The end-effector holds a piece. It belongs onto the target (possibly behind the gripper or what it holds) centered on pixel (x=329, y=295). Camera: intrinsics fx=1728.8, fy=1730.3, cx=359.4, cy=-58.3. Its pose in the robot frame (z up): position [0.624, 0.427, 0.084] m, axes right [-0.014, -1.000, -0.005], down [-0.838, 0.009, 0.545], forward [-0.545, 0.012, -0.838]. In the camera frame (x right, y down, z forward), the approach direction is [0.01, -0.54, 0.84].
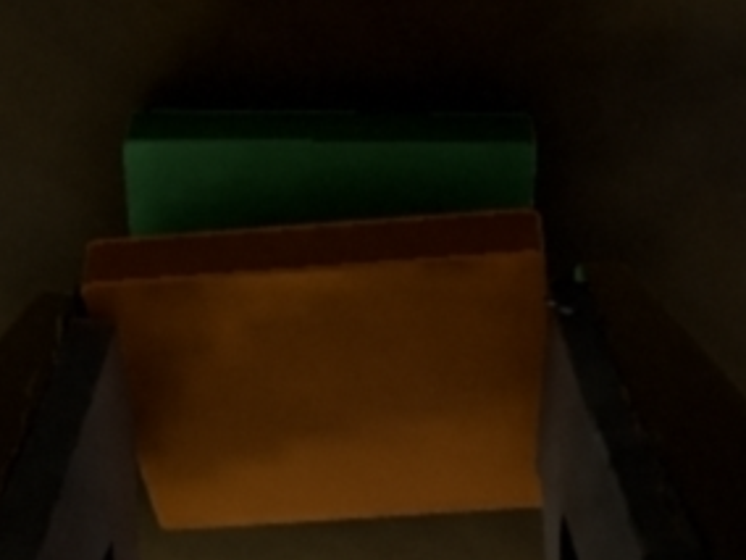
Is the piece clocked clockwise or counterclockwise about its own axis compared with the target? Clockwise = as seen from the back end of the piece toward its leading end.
Counterclockwise

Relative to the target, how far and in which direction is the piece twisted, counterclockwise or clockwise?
It's twisted 6° counterclockwise.

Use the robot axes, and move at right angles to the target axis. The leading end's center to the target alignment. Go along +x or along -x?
-x

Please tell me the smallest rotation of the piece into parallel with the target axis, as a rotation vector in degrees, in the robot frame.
[-1, 8, 0]

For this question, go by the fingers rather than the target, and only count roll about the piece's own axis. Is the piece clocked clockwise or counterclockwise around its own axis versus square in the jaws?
Counterclockwise

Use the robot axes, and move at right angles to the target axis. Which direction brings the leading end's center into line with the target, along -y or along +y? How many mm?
0.6 mm +y

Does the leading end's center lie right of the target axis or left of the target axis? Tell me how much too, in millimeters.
0.4 mm right

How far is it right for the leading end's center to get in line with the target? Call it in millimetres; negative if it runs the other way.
-0.4

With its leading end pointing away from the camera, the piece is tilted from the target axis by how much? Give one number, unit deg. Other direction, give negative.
-8

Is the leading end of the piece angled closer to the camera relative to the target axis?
Yes

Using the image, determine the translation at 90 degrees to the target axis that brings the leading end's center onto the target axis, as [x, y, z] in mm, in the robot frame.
[-2.7, 0.6, 0.0]

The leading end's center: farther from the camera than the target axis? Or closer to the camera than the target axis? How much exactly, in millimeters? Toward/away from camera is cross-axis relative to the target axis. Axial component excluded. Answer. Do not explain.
2.7 mm closer

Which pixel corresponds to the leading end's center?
(335, 357)

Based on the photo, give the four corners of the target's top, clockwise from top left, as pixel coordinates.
(120, 141), (538, 145), (515, 432), (145, 428)

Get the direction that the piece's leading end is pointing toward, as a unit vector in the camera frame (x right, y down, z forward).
[-0.01, -0.66, 0.75]

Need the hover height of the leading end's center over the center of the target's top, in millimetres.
7.8

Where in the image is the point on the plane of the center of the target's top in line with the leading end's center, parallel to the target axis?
(337, 264)
